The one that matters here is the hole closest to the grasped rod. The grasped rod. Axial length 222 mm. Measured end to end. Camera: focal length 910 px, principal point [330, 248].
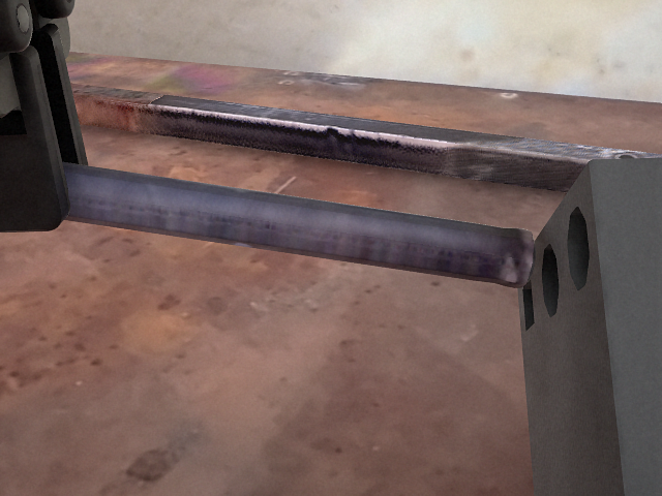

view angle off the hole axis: 77 deg
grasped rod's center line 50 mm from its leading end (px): [303, 226]
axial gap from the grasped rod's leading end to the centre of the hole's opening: 4.9 mm
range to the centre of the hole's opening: 20.7 cm
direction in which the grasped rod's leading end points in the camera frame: [0.99, 0.15, 0.00]

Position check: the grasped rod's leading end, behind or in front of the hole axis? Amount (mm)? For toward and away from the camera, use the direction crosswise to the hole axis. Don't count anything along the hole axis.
in front, 4.1 mm

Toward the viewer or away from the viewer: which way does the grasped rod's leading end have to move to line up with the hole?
away
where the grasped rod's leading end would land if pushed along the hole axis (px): [553, 259]
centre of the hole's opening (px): [550, 280]
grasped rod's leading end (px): [531, 260]

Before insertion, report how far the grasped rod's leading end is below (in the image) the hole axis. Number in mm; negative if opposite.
-4.5

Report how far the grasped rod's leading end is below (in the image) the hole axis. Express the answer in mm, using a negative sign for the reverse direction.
-4.5
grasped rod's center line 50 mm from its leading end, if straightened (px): [300, 266]
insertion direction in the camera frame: [1.00, -0.03, -0.01]
